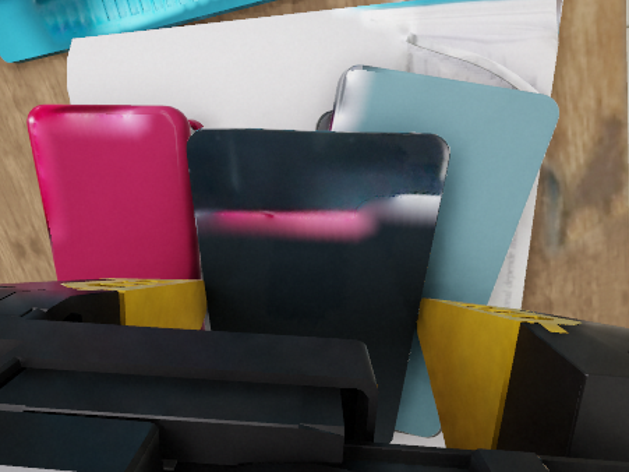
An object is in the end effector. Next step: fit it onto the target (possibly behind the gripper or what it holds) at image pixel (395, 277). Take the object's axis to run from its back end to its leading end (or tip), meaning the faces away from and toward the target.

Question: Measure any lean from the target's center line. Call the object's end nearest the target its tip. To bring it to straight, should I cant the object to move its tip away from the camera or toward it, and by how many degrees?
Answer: Tip away from the camera, 10°

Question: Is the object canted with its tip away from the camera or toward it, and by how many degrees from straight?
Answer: Tip toward the camera, 10°
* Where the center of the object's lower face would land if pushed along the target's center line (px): [315, 298]

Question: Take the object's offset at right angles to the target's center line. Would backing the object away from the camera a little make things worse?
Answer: Yes

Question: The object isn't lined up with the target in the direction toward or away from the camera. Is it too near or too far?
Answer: Too far
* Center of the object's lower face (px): [310, 320]
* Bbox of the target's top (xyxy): [277, 60, 569, 443]
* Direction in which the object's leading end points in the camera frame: [0.06, -0.41, 0.91]

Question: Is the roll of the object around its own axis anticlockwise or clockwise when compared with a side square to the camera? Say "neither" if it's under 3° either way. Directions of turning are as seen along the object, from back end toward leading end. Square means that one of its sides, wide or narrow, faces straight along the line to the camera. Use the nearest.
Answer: neither

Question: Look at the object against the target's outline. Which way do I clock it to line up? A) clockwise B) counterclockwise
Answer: A

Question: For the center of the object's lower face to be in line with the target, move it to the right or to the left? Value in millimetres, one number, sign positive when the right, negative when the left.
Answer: 33.5

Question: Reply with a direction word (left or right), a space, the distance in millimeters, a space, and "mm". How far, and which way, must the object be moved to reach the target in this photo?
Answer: right 33.5 mm

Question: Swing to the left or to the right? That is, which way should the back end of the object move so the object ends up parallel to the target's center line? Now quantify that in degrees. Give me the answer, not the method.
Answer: 5° left

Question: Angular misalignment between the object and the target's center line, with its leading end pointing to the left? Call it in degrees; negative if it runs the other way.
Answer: 5
